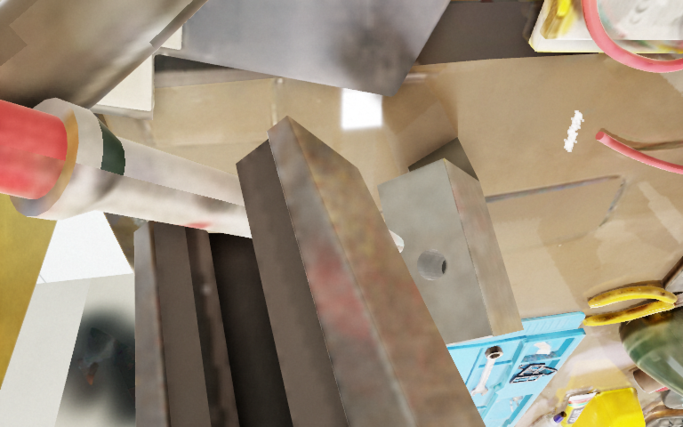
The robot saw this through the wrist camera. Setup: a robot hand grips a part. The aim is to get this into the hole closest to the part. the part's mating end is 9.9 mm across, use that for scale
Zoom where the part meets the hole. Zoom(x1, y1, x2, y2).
zoom(380, 210, 480, 310)
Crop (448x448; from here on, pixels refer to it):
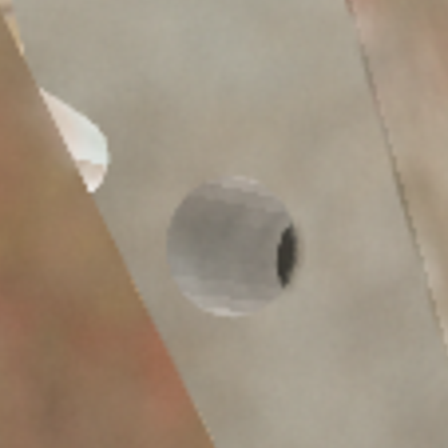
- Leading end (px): (67, 158)
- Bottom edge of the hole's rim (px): (218, 315)
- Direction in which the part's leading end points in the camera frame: [0.48, 0.15, 0.86]
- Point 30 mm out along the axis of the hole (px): (57, 218)
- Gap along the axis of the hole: 27.6 mm
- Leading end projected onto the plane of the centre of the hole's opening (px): (224, 191)
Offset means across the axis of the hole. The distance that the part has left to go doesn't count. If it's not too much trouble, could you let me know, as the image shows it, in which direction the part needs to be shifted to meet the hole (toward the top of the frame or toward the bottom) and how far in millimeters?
Toward the bottom of the frame, 4.2 mm
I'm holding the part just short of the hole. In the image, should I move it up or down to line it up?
down
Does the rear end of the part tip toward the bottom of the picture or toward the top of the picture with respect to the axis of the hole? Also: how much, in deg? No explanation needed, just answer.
1 deg up
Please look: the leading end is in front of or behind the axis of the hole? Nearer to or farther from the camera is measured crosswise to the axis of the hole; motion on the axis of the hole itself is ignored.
Behind
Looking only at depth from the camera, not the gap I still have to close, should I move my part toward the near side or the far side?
Toward the near side.
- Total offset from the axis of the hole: 4.3 mm
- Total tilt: 4 deg
